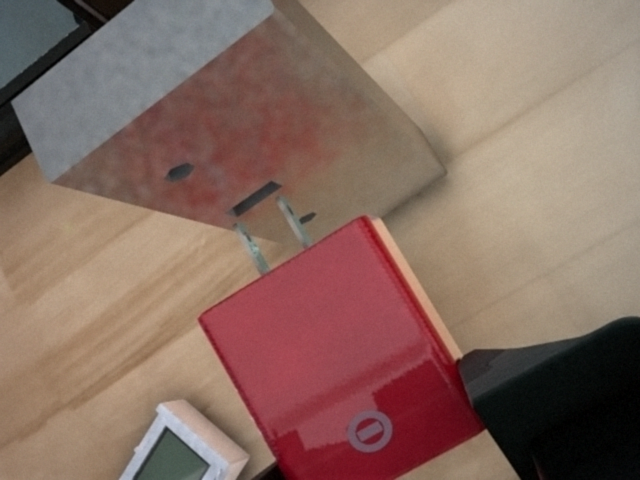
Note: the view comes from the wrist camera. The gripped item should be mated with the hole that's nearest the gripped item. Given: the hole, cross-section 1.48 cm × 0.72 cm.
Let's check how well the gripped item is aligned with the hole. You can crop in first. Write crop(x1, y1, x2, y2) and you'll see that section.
crop(170, 170, 440, 440)
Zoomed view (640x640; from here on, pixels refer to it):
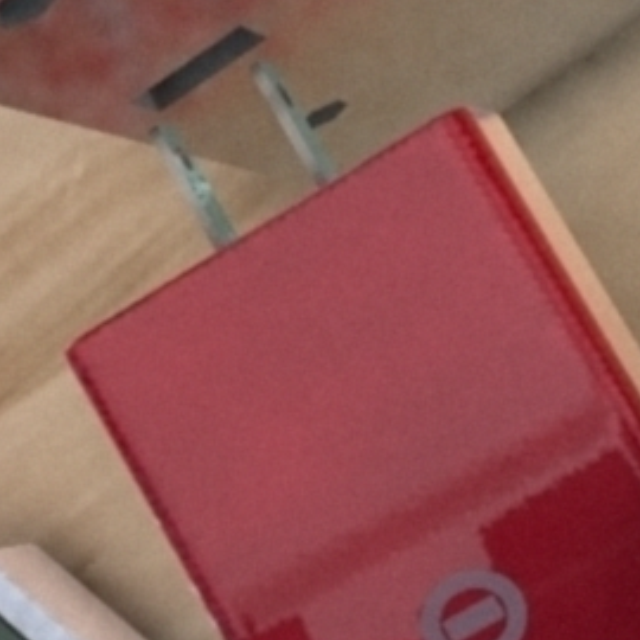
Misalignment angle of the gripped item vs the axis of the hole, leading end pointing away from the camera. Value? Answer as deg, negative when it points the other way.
-10
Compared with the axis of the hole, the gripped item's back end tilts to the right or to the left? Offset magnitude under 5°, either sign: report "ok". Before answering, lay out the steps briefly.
Leading end at (209, 95)
50 mm back along its center line: (452, 514)
If it were straight, that would be at (437, 522)
The difference has a component of 17.7 px to the right
At about 10.09 px/mm, that's 17.7 / 10.09 = 1.8 mm
Its back end leans asin(1.8 / 50) = 2° that way, so its leading end points to the left
Answer: ok
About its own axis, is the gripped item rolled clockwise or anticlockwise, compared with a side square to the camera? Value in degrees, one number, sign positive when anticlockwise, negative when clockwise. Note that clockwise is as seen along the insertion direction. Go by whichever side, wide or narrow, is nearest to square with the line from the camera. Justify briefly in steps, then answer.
Across its leading end, its midline runs from (155, 129) to (264, 60)
Square to the camera, that would run from (151, 128) to (266, 62)
So it's rolled about 14° anticlockwise
Answer: 14
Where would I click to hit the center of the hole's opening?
(198, 70)
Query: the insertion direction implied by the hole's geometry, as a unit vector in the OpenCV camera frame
[-0.46, -0.84, 0.28]
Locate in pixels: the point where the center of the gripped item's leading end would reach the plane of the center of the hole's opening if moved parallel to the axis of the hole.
(195, 70)
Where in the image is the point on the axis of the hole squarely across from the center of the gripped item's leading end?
(211, 95)
